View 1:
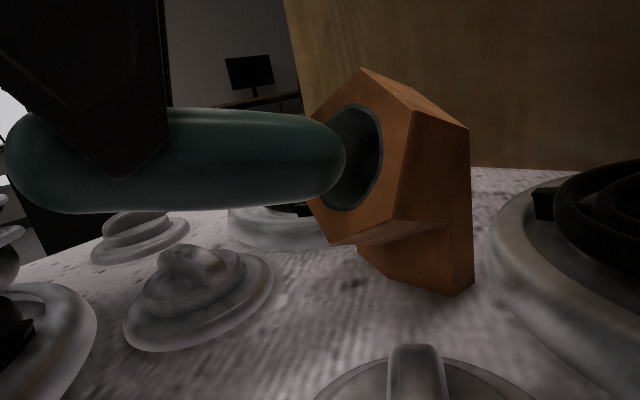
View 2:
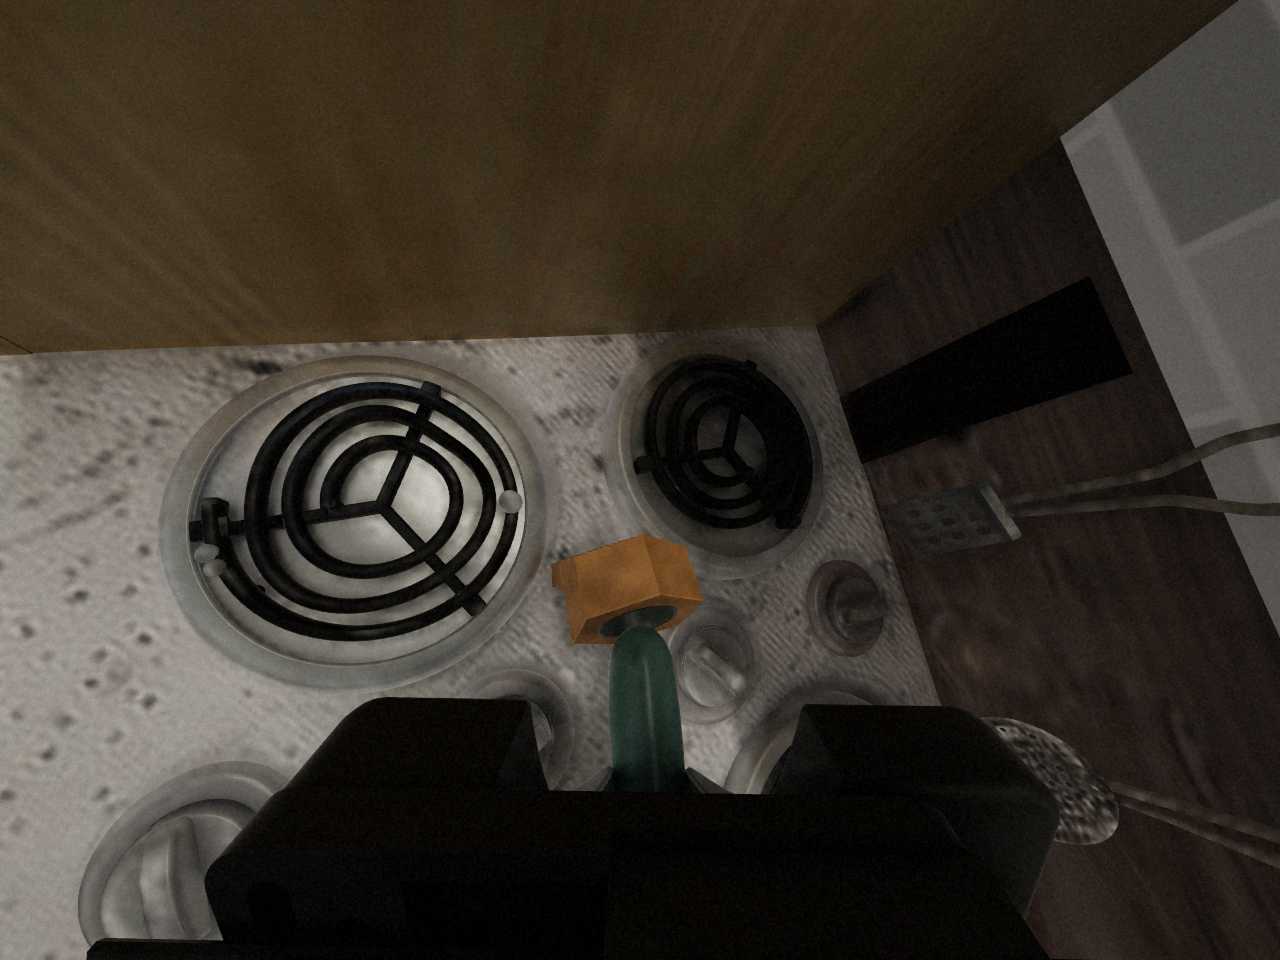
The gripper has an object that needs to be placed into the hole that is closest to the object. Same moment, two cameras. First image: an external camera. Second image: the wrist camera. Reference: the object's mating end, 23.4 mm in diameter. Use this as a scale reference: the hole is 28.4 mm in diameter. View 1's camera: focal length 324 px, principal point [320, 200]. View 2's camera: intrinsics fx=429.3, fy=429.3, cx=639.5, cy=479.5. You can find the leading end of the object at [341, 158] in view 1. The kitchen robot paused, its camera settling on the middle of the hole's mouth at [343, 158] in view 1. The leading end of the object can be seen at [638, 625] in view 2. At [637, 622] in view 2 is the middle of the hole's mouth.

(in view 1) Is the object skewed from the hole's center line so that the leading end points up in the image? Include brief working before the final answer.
Leading end at [341, 158]
50 mm back along its center line: [142, 158]
If it were straight, that would be at [144, 120]
The difference has a component of 39.8 px down in the image
At about 4.83 px/mm, that's 39.8 / 4.83 = 8.2 mm
Its rear end leans asin(8.2 / 50) = 9° that way, so its leading end points up in the image
=> Yes

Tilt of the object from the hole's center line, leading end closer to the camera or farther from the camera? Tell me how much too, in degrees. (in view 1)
7 degrees closer
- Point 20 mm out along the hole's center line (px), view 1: [282, 146]
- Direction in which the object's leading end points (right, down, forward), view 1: [0.90, -0.06, 0.44]
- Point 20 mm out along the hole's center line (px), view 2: [652, 679]
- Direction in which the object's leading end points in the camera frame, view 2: [-0.08, -0.88, 0.46]
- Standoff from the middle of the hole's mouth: 0.9 mm
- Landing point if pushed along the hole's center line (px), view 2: [637, 622]
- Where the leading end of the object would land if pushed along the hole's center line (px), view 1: [343, 158]

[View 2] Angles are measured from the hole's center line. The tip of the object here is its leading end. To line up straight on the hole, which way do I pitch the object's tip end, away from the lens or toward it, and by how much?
Away from the lens, 6°
